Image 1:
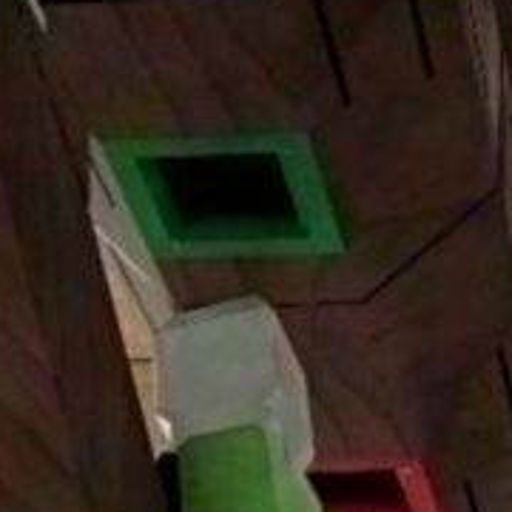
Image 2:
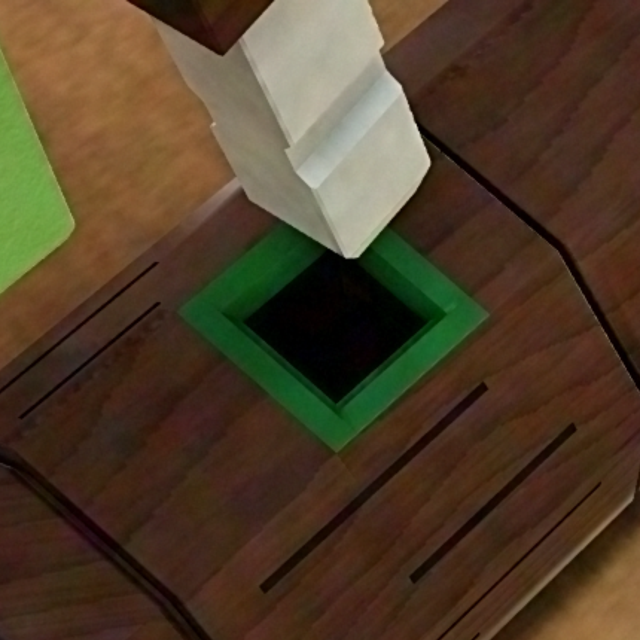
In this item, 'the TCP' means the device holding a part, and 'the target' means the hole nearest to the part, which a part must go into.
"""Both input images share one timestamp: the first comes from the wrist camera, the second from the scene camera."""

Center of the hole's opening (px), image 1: (224, 198)
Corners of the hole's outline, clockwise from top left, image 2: (227, 311), (333, 223), (438, 315), (335, 406)
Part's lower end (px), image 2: (350, 204)
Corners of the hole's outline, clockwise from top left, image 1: (140, 160), (278, 155), (306, 234), (174, 238)
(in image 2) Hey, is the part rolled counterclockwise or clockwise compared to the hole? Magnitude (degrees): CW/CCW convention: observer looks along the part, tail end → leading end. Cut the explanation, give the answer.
Counterclockwise, 5°
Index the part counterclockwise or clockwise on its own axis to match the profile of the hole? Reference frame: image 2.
Clockwise
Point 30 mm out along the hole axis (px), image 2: (319, 124)
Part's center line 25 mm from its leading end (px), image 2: (261, 12)
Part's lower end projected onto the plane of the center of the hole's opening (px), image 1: (242, 219)
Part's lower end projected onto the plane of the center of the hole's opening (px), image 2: (355, 282)
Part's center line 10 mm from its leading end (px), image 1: (234, 408)
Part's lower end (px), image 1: (227, 330)
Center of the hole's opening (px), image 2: (334, 313)
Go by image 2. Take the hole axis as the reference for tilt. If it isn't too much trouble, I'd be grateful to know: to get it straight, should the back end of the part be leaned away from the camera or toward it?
Toward
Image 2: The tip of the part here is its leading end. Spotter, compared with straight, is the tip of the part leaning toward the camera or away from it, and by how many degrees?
Toward the camera, 4°
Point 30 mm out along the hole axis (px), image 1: (187, 460)
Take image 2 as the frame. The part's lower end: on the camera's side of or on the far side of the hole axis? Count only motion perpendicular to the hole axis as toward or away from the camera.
Far side
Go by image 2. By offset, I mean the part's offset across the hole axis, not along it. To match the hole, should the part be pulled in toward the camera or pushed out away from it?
Pulled in
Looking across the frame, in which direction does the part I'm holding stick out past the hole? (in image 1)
To the right.
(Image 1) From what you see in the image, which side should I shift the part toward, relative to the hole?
The left
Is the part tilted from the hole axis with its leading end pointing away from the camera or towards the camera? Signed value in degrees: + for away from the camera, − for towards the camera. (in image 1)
11
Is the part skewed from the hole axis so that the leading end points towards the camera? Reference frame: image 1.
No
